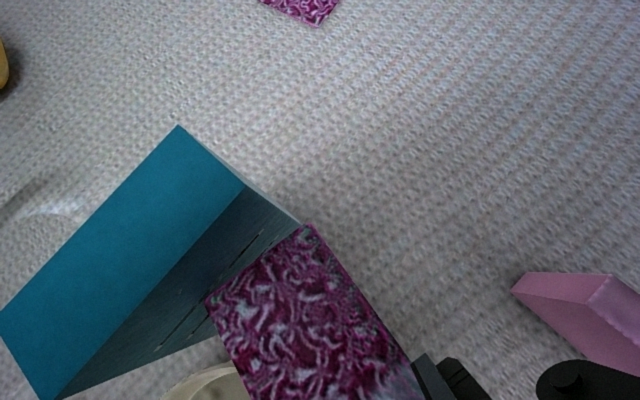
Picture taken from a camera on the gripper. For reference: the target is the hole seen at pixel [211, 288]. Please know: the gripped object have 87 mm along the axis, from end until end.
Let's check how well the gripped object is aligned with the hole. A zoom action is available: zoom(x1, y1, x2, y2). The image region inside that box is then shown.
zoom(90, 90, 400, 400)
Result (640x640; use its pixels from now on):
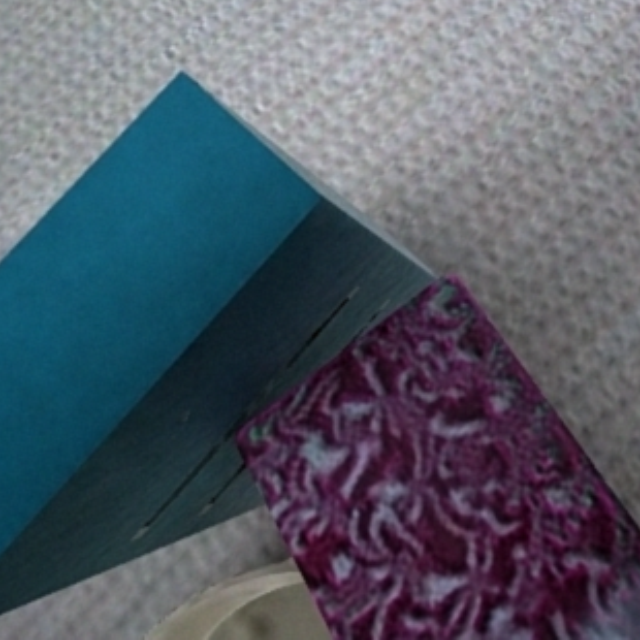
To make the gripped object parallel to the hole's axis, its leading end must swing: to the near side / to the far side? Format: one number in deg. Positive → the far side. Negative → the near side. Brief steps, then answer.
If it were straight, the gripped object would be seen about 73° from end-on
It's seen about 71° from end-on
Its rear end leans 73 - 71 = 2° to the near side, so its leading end points to the far side
Final answer: -2
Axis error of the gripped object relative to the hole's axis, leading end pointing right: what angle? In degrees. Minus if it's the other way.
14
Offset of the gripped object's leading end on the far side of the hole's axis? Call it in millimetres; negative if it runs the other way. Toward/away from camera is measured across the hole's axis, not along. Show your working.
Leading end at [342, 351], hole at [250, 409]
Gap along the axis ≈ 5.7 mm
Pushed straight in, it lands at [323, 333]
Its miss has a component of 5.0 px to the near side
Scale that way ≈ 1.58 px/mm
Offset = 5.0 / 1.58 = 3.2 mm
Final answer: -3.2
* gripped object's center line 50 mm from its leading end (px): [479, 581]
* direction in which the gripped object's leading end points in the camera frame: [-0.56, -0.74, 0.37]
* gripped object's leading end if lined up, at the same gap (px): [268, 429]
